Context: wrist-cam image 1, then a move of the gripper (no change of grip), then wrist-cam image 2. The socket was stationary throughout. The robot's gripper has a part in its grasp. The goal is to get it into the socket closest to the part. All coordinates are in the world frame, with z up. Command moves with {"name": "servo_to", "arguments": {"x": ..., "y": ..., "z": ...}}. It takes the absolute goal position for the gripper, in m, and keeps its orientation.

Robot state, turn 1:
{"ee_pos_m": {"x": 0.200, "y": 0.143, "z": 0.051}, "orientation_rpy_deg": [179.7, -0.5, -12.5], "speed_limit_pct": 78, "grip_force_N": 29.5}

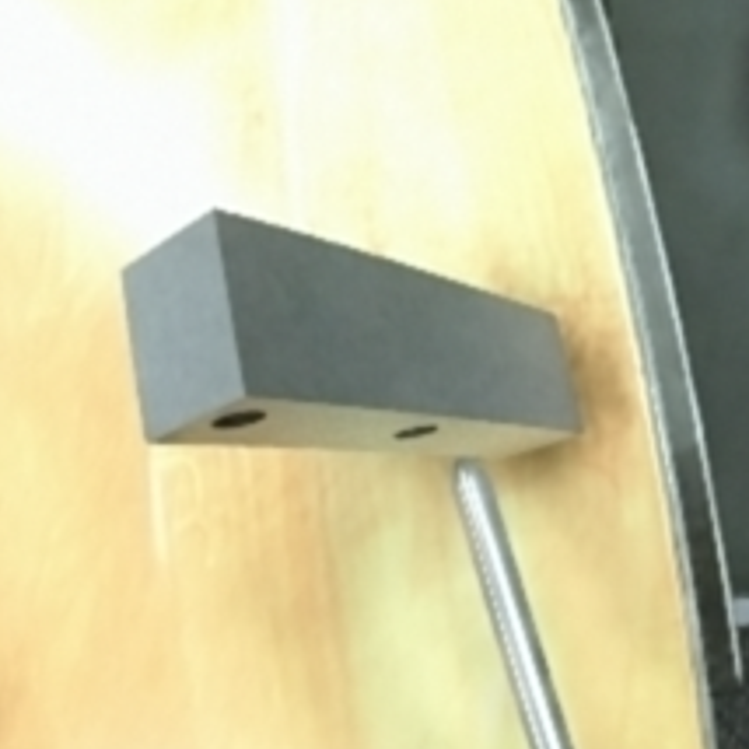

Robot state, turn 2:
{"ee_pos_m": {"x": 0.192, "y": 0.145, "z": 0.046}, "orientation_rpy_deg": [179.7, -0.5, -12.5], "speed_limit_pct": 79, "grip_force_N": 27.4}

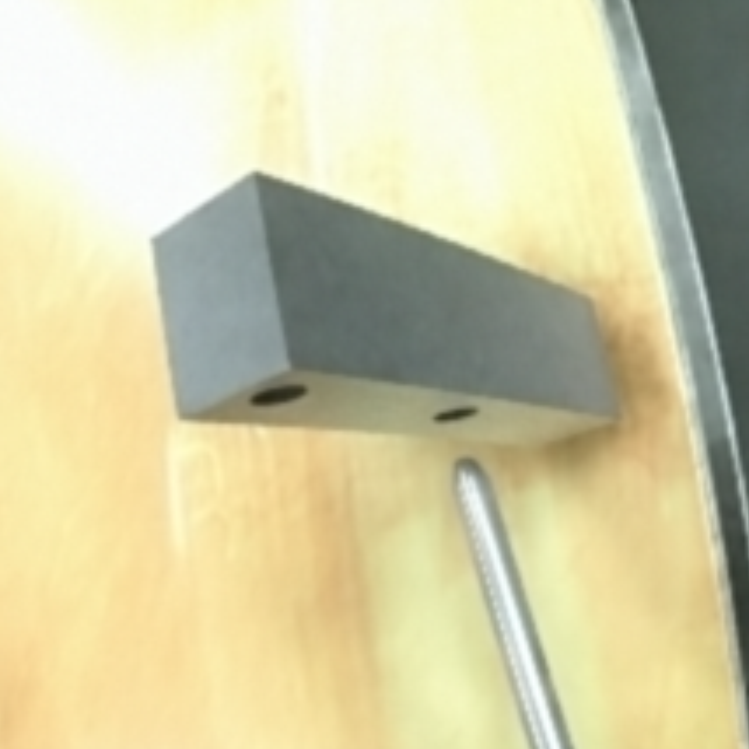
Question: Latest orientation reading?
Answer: [179.7, -0.5, -12.5]
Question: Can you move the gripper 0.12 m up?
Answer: {"name": "servo_to", "arguments": {"x": 0.192, "y": 0.145, "z": 0.166}}
